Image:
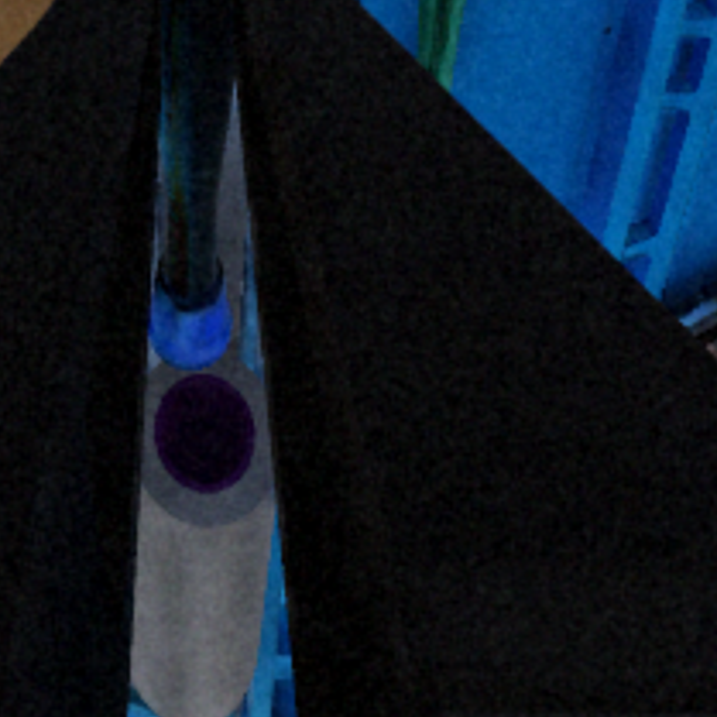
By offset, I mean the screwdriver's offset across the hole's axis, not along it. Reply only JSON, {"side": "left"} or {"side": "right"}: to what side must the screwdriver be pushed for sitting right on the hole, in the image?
{"side": "right"}
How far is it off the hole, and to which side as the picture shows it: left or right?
3.4 mm to the left
